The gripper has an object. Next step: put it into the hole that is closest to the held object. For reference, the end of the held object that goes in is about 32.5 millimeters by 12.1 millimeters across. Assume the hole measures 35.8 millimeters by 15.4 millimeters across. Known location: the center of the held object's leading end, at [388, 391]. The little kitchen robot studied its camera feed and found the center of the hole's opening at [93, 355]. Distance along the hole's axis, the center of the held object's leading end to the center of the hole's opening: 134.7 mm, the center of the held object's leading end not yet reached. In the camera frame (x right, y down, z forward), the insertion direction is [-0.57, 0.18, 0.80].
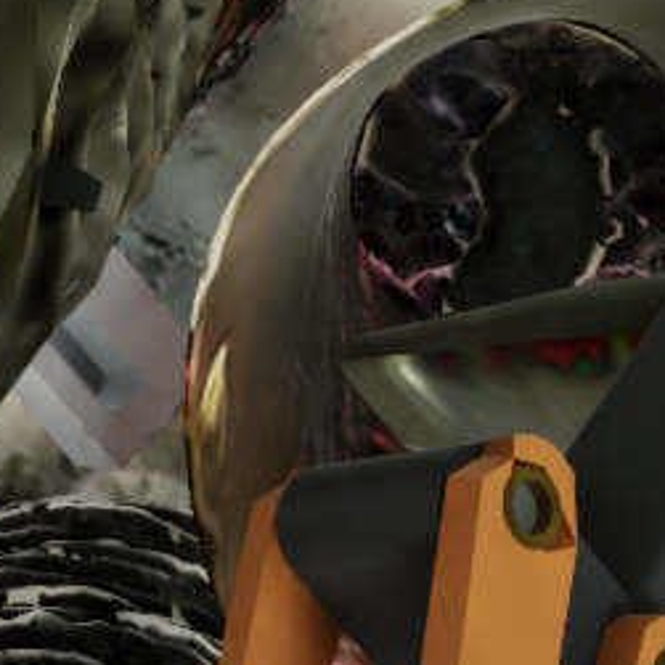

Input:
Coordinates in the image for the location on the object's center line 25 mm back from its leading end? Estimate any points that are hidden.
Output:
[456, 394]

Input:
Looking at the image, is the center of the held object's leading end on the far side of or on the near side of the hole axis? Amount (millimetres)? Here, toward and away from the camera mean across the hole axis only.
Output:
6.8 mm to the far side

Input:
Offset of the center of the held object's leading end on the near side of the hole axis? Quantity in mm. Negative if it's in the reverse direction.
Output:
-6.8

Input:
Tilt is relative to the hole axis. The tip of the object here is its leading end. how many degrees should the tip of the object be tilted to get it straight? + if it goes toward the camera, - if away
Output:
+6°

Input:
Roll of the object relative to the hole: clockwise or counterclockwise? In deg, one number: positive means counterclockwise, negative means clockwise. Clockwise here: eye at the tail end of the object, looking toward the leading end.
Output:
0

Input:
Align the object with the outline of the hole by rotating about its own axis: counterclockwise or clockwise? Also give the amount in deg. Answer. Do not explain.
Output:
0 degrees

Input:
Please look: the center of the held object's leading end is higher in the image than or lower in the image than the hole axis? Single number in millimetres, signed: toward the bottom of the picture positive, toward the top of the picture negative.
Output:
10.6

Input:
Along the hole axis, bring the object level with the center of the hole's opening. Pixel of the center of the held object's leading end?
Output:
[114, 391]

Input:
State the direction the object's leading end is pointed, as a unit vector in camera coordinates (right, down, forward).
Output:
[-0.49, 0.17, 0.85]

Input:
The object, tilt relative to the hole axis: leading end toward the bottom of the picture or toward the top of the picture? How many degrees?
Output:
1 degree up

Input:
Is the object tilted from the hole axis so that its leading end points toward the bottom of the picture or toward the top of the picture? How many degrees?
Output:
1 degree up

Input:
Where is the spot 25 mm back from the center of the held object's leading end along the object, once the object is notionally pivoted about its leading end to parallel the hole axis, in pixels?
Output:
[466, 392]

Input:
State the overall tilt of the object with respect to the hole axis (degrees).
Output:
6
